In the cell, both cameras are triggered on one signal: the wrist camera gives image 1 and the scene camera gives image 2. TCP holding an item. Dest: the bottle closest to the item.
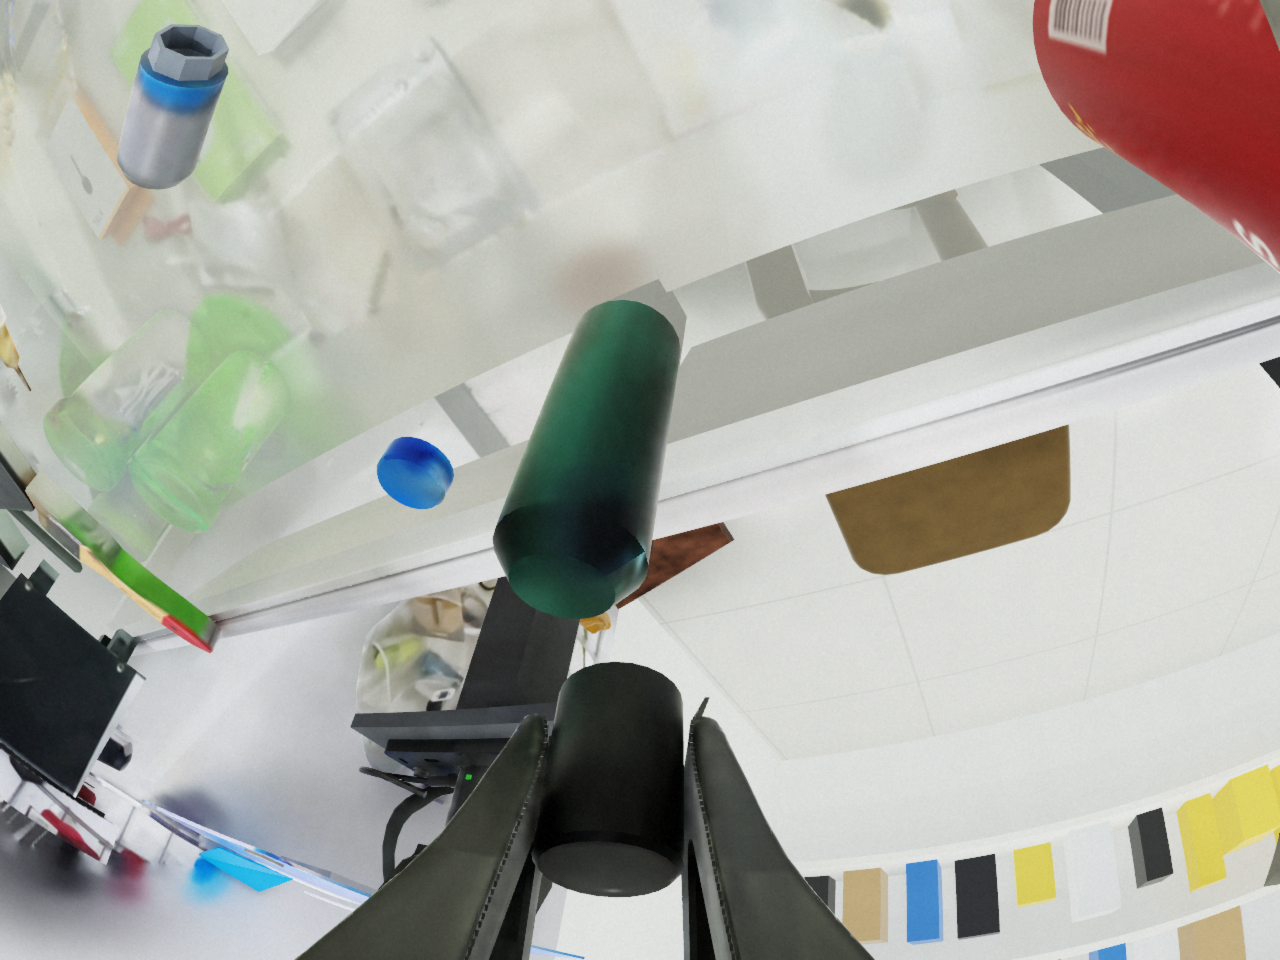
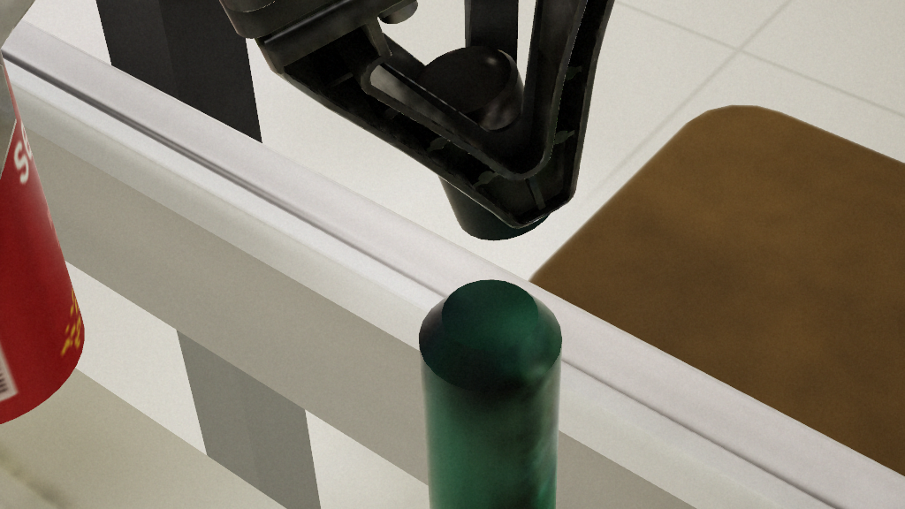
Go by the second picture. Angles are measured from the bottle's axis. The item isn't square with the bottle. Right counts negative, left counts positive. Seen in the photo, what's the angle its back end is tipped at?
16°
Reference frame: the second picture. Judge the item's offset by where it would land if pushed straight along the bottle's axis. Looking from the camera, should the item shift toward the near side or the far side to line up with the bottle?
Near side
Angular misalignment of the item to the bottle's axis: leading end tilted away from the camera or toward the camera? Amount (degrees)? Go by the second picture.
Away, 2°
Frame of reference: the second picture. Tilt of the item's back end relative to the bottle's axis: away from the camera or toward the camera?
Toward
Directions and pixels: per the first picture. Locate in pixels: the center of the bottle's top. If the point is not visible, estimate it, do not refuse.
(561, 588)
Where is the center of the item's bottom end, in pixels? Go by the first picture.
(620, 704)
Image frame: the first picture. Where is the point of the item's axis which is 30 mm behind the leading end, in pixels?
(607, 863)
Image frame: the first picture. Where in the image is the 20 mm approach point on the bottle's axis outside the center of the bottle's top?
(535, 690)
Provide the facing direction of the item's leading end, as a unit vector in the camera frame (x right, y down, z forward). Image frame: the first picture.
[0.04, -0.49, 0.87]
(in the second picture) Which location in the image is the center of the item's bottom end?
(507, 200)
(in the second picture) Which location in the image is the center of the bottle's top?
(489, 314)
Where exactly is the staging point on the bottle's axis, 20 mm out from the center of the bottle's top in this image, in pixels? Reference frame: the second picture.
(489, 240)
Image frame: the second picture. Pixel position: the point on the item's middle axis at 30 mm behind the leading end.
(462, 86)
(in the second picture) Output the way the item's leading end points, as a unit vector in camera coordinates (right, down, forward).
[0.29, 0.66, 0.69]
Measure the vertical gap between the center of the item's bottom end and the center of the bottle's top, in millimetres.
15.9 mm
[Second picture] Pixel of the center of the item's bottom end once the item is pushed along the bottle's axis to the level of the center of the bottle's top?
(507, 258)
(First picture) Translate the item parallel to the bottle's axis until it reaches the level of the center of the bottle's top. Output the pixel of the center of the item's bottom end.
(633, 626)
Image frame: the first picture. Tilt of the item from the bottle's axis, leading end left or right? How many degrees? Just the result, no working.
Left, 2°
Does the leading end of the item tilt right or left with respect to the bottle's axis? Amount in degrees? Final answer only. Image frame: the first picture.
Left, 2°
